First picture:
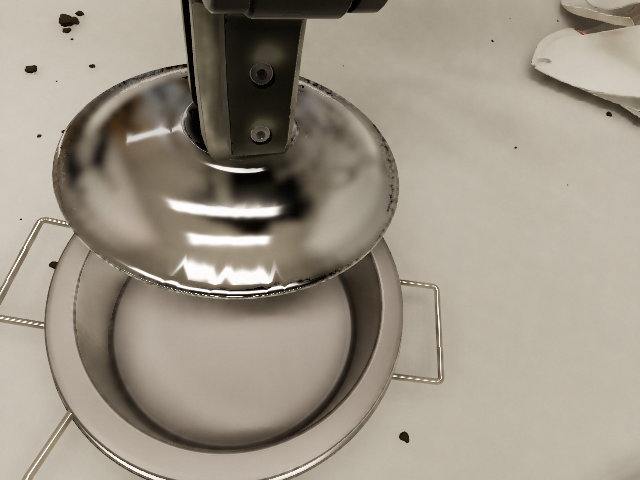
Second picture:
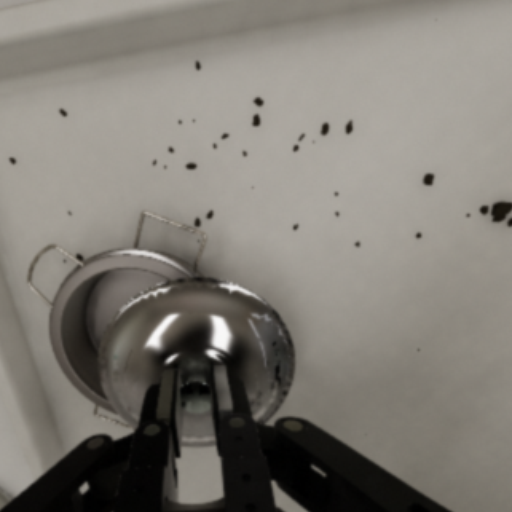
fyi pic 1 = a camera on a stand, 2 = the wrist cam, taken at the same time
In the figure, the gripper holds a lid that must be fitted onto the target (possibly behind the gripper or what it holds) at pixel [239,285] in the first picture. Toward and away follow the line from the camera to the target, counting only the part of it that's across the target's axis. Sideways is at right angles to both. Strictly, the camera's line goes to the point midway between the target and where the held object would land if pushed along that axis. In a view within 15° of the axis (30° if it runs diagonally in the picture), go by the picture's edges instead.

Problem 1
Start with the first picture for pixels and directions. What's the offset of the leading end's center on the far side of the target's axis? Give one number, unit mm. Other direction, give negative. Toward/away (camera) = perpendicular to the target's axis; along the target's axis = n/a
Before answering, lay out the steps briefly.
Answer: The first picture: leading end at [240, 154], target at [239, 285]
The second picture: leading end at [196, 372], target at [135, 347]
Let g be the gap along the axis, d the offset away from the first picture's camera, and s the offset to the right in the first picture
s ≈ -0.5 mm
In the first picture it looks 38.3 mm out along the axis: 0.38 g + 0.92 d + 0.01 s = 38.3
In the second picture it looks -5.4 mm out along the axis: 0.52 g - 0.36 d + 0.78 s = -5.4
Solving: g = 14.9 mm, d = 35.5 mm
=> 35.5
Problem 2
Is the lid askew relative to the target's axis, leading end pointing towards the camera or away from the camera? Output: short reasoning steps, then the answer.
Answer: Leading end at [240, 154]
10 mm back along its center line: [240, 126]
If it were straight, that would be at [240, 130]
The difference has a component of 3.8 px away from the camera
At about 2.71 px/mm, that's 3.8 / 2.71 = 1.4 mm
Its back end leans asin(1.4 / 10) = 8° that way, so its leading end points towards the camera
=> towards
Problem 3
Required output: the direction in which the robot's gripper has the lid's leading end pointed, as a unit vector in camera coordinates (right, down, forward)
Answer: [-0.17, 0.60, 0.78]
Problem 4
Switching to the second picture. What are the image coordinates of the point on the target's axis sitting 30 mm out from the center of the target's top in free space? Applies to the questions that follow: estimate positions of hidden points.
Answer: [117, 375]
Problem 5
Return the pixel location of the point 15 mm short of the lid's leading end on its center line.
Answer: [196, 389]
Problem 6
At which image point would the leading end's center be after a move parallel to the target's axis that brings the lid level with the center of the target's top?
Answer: [200, 358]
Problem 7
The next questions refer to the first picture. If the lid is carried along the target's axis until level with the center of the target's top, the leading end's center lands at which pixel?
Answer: [239, 184]
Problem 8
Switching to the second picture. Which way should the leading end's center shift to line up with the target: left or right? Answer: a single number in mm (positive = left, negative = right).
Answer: 33.9
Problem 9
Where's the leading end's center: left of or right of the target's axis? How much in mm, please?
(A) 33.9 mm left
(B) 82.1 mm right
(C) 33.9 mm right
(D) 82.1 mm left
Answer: C
